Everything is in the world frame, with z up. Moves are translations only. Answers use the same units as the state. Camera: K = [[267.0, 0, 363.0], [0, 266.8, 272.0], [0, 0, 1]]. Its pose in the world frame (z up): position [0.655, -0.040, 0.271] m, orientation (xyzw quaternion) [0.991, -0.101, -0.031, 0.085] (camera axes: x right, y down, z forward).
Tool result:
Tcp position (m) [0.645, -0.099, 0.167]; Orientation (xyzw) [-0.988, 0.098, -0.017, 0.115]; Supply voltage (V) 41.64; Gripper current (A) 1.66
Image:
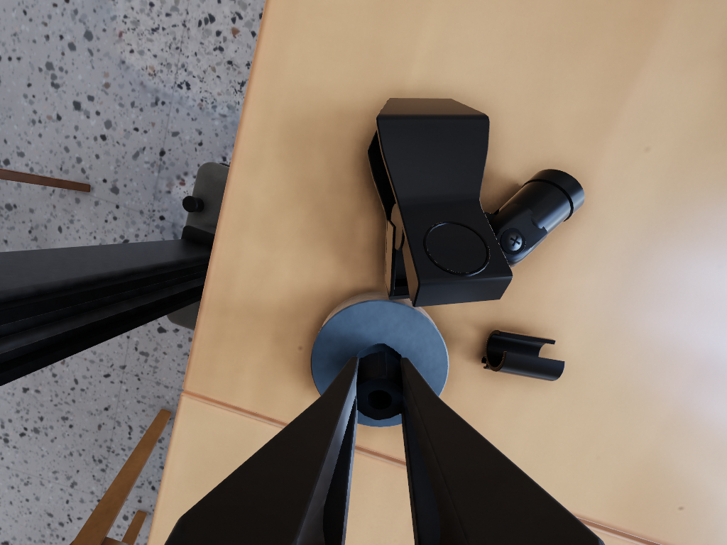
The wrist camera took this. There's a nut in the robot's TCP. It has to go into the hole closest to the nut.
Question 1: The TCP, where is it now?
[0.645, -0.099, 0.167]
